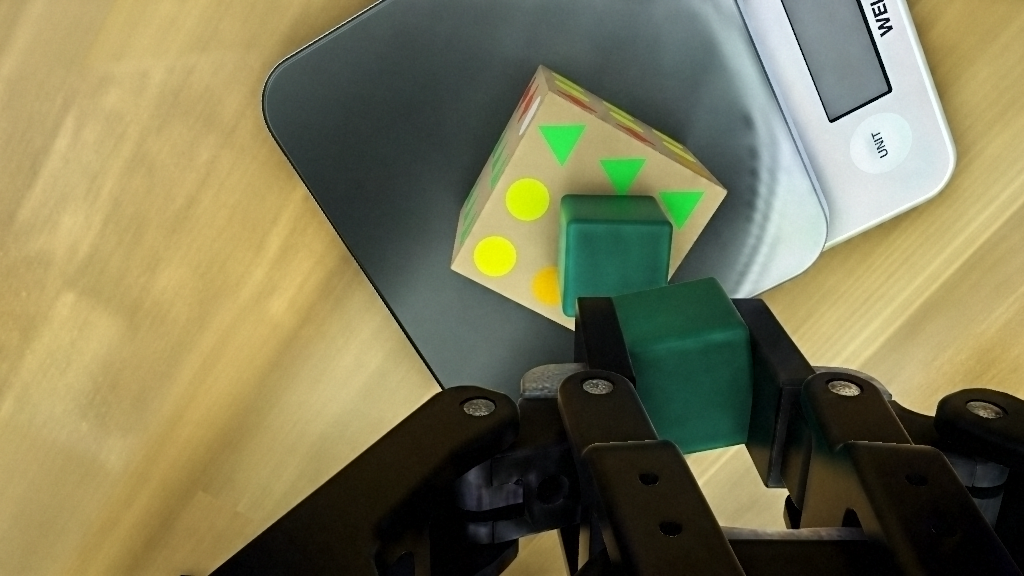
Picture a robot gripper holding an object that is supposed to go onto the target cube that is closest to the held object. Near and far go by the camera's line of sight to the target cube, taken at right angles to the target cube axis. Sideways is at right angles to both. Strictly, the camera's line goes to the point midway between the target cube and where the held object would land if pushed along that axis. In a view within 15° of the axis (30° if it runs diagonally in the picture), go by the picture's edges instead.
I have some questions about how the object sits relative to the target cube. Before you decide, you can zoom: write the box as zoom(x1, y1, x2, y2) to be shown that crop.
zoom(510, 150, 800, 440)
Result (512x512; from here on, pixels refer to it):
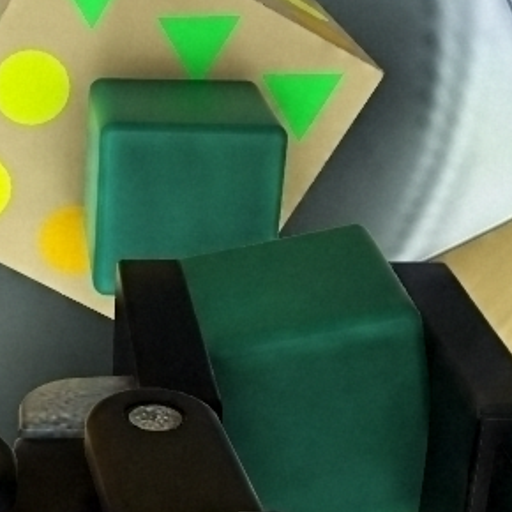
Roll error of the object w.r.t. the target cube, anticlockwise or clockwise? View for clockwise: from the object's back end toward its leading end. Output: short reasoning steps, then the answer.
Across its leading end, its midline runs from [169, 353] to [378, 311]
Matched to the target cube, that would run from [168, 330] to [378, 334]
So it's rolled about 14° anticlockwise
Answer: anticlockwise
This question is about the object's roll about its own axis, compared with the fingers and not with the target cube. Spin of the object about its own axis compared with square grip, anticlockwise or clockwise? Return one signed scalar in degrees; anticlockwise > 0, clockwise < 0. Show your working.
Across its leading end, its midline runs from [169, 353] to [378, 311]
Square in the fingers, that would run from [168, 331] to [378, 333]
So it's rolled about 13° anticlockwise
Answer: 13
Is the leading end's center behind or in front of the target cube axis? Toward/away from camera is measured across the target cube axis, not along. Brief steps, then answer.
Leading end at [273, 332], target cube at [189, 216]
Gap along the axis ≈ 26.8 mm
Pushed straight on, it lands at [237, 248]
Its miss has a component of 46.4 px away from the viewer
Scale that way ≈ 6.62 px/mm
Offset = 46.4 / 6.62 = 7.0 mm
Answer: behind
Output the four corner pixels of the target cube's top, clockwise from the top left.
[102, 127], [290, 130], [273, 301], [94, 298]
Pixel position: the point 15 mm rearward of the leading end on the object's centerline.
[296, 392]
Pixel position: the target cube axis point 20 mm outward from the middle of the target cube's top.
[210, 275]
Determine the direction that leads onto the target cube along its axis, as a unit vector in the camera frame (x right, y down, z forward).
[-0.01, -0.38, 0.92]
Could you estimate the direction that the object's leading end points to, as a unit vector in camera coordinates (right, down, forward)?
[0.01, -0.39, 0.92]
